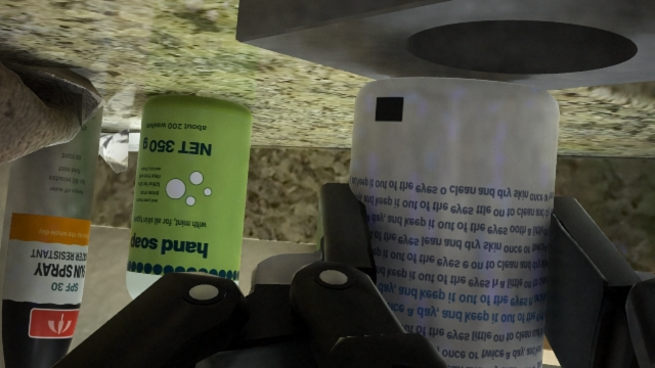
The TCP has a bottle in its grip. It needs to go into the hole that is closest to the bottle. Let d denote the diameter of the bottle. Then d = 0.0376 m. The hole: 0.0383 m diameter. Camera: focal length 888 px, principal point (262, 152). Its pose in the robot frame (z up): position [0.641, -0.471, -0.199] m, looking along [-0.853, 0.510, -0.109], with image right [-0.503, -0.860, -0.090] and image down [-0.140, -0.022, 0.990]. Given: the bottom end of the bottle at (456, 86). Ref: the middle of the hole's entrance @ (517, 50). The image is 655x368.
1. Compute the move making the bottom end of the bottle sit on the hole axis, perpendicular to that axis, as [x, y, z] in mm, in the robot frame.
[9.1, -13.5, 0.0]
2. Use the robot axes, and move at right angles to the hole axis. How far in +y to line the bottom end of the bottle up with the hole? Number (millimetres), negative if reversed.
-13.5
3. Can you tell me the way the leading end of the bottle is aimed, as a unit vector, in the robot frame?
[0.09, -0.04, -1.00]
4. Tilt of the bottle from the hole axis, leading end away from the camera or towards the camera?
Towards
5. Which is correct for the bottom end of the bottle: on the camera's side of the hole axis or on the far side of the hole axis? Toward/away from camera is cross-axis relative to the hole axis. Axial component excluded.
Far side
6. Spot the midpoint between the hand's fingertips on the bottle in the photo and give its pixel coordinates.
(439, 232)
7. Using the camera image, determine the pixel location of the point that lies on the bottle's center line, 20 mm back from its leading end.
(448, 192)
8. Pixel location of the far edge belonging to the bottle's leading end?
(458, 95)
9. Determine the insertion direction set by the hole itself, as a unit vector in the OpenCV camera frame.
[0.09, -0.99, 0.11]
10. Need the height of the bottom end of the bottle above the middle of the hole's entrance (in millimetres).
4.3
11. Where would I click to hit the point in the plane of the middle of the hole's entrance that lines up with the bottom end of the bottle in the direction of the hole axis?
(457, 64)
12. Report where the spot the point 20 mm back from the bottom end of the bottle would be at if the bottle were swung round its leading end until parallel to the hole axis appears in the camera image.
(449, 192)
